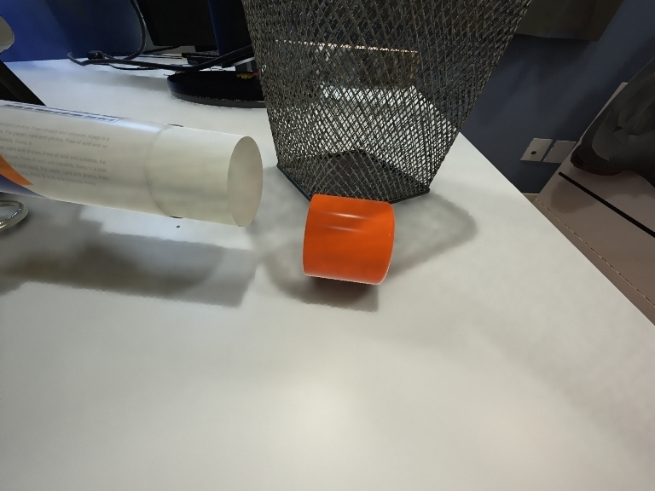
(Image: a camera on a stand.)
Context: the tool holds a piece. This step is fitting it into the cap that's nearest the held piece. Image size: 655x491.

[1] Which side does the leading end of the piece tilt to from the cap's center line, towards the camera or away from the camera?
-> away

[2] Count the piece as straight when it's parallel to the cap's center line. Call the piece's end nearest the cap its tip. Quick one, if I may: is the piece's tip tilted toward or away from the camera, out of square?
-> Away

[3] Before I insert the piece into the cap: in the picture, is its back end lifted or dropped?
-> Lifted

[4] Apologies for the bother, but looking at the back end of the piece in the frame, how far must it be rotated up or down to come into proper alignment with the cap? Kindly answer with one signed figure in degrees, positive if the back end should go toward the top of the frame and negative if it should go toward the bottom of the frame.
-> -2°

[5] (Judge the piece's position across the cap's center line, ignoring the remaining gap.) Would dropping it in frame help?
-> Yes

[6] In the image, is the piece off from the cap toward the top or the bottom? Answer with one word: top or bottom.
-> top

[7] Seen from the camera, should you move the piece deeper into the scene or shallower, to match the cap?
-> Deeper

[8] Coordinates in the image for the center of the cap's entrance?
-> (310, 234)

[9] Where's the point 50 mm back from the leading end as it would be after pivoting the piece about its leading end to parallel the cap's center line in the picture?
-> (86, 165)

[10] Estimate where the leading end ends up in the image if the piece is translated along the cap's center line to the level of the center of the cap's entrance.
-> (309, 190)
